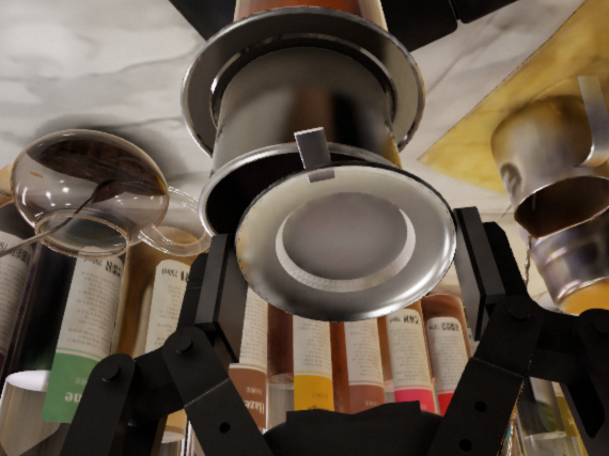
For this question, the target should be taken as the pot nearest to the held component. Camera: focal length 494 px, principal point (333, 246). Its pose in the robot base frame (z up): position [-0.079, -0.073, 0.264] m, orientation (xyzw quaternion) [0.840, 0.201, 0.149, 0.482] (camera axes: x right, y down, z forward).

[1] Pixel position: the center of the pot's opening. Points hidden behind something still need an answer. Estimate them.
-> (308, 218)

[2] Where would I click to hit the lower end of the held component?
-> (344, 235)

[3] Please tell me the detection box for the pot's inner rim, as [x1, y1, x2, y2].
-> [205, 152, 408, 264]

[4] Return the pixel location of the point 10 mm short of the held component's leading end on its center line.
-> (346, 256)

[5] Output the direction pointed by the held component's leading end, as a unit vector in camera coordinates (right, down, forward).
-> [-0.03, -0.70, 0.71]

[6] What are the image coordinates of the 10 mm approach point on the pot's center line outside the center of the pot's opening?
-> (309, 243)

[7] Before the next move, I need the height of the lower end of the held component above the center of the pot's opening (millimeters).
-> 8.0

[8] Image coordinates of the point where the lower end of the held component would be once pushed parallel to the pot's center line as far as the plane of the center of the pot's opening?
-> (343, 215)

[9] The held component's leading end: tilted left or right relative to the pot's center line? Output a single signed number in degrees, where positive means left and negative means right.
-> -1

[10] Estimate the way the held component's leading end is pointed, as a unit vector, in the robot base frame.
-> [0.15, -0.22, -0.96]

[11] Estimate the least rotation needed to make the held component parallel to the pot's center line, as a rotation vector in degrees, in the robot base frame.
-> [13, 9, 0]

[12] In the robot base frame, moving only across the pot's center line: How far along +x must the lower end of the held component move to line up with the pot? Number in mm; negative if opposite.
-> -9.9

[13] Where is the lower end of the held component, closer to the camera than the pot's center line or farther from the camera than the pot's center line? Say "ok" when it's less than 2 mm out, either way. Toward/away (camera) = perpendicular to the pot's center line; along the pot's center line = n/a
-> ok

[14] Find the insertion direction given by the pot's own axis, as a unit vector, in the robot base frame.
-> [0.00, 0.00, -1.00]

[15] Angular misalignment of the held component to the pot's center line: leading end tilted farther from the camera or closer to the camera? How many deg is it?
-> 16 degrees farther

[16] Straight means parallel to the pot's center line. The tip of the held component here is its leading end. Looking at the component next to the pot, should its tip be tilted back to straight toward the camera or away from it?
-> Its tip should be tilted back toward the camera.
